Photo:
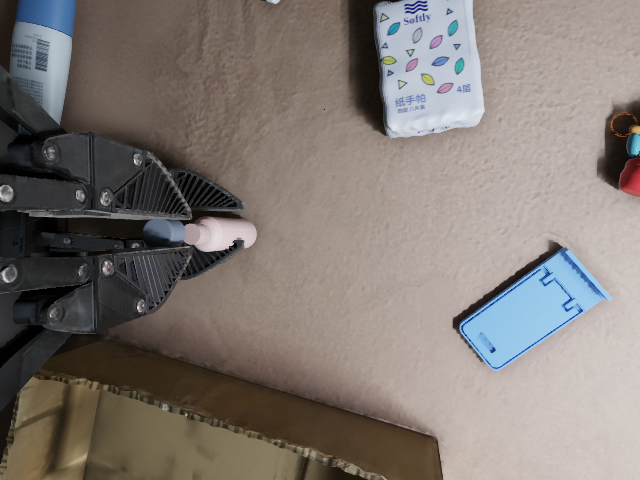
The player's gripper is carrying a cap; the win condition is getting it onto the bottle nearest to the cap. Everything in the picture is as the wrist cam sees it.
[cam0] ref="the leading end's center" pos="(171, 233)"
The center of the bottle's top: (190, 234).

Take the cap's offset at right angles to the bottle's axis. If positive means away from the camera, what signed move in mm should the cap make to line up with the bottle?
+2.5 mm

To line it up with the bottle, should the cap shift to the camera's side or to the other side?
the other side

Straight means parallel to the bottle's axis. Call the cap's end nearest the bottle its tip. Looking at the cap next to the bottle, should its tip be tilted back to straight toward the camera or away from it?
Its tip should be tilted back toward the camera.

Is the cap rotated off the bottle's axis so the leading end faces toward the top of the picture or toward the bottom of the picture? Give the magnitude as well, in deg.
0°

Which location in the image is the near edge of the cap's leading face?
(186, 233)

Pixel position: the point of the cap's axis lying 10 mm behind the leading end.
(162, 233)

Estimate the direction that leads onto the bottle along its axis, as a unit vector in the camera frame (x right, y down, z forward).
[0.23, -0.01, 0.97]

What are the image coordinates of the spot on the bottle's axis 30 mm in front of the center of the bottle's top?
(156, 234)

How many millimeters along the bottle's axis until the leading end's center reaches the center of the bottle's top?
21.7 mm

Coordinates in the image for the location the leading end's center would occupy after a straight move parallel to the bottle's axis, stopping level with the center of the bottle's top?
(195, 233)
